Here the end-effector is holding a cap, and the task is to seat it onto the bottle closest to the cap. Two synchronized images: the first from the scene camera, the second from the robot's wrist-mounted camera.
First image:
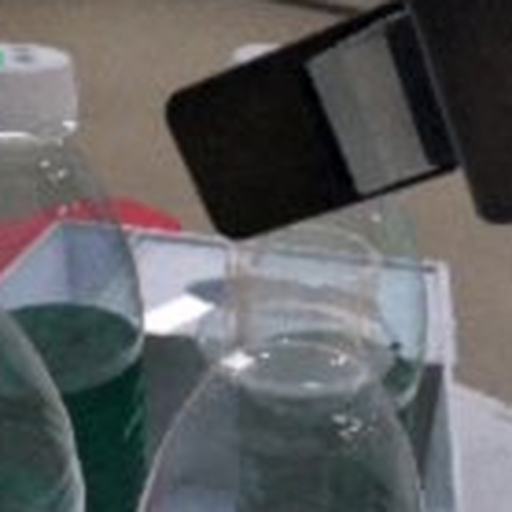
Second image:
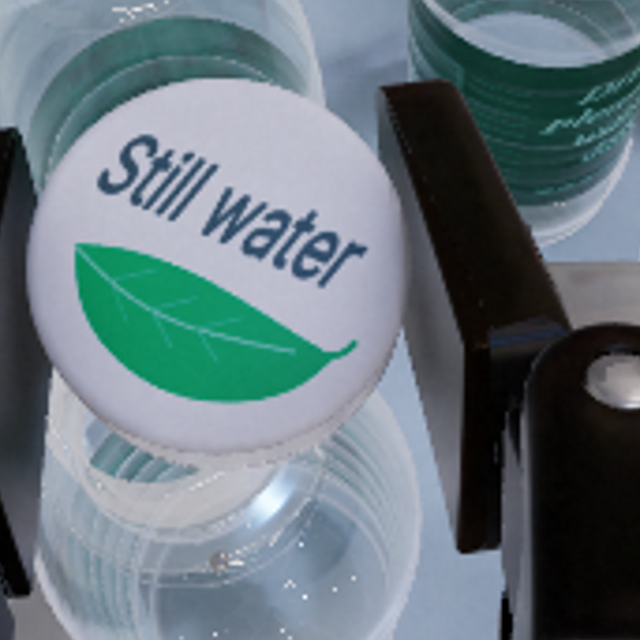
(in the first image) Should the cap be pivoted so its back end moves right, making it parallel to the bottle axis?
no
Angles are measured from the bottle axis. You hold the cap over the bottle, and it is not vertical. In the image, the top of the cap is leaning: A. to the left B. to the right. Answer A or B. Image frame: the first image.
B
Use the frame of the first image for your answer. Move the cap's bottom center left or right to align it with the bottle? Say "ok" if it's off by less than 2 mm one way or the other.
ok
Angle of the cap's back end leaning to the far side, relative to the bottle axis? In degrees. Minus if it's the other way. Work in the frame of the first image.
-2
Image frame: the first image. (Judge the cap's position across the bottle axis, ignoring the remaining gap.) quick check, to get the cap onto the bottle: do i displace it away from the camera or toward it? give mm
toward the camera, 9.6 mm
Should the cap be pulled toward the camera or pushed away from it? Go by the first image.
pulled
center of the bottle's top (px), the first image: (304, 250)
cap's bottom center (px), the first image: (307, 171)
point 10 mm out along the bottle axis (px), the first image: (308, 191)
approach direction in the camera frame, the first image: [-0.10, 0.85, 0.52]
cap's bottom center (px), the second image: (225, 294)
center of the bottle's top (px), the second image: (152, 377)
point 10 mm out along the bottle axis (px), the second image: (134, 344)
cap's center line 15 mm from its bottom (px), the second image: (216, 257)
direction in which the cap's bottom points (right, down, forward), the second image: [0.13, 0.22, 0.97]
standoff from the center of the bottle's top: 10.2 mm
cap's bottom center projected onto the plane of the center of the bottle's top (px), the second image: (235, 332)
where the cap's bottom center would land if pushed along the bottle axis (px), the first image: (302, 228)
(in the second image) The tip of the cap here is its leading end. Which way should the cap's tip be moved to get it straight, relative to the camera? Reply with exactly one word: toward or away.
toward
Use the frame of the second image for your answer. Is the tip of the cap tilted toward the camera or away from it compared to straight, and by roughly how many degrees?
Away from the camera, 11°
